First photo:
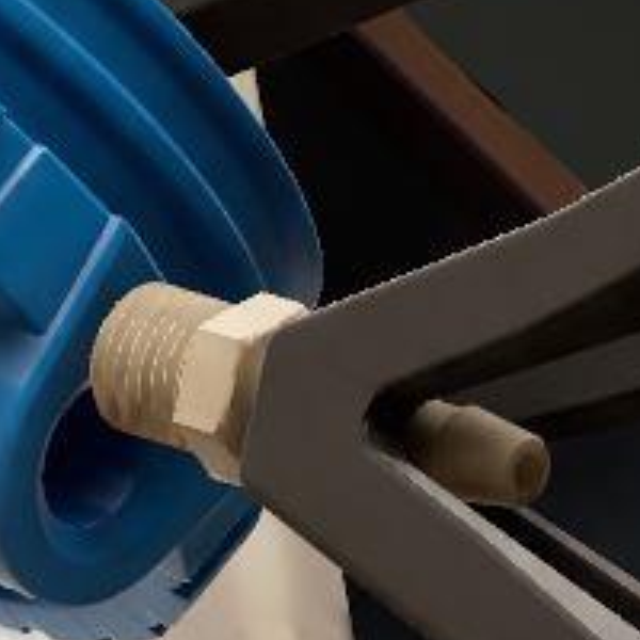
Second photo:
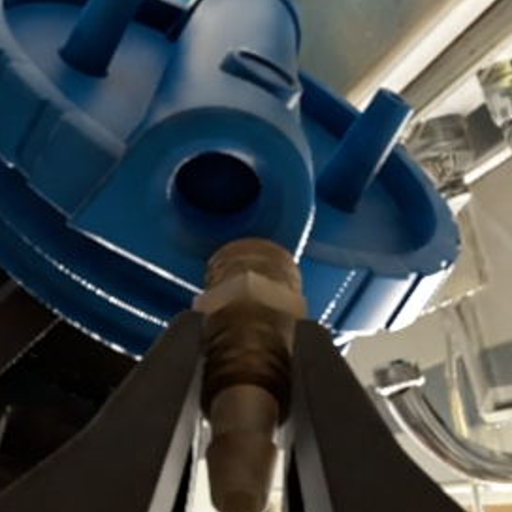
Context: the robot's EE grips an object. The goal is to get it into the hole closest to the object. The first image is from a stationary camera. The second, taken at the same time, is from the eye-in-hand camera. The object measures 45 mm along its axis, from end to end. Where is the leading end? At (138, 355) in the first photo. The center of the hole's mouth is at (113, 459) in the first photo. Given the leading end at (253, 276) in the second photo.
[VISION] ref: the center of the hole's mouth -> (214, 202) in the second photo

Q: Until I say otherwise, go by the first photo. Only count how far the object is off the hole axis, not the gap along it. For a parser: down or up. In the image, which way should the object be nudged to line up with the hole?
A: down
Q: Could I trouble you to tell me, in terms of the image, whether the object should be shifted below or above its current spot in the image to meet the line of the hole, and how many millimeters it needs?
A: Below, 9.3 mm
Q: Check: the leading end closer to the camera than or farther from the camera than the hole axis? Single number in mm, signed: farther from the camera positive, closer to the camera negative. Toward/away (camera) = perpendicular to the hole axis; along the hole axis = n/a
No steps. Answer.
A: -6.5
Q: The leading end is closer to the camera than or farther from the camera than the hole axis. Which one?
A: Closer
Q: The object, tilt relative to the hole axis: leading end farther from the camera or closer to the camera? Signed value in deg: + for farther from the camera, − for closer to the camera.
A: 0
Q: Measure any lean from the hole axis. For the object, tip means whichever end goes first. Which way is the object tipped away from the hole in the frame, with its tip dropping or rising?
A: dropping
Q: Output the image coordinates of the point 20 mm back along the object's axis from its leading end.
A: (309, 407)
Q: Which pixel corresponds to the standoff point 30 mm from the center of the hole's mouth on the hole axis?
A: (361, 561)
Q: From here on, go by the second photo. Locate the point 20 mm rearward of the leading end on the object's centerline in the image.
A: (248, 362)
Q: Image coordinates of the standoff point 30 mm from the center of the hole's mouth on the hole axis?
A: (198, 310)
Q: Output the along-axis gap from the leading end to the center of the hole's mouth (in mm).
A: 3.6
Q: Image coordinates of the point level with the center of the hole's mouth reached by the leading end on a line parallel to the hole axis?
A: (253, 264)
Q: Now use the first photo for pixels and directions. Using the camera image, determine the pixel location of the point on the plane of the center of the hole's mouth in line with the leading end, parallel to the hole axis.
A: (108, 344)
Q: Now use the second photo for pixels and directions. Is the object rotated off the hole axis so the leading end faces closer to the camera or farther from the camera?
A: Closer
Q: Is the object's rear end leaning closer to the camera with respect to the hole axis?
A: No
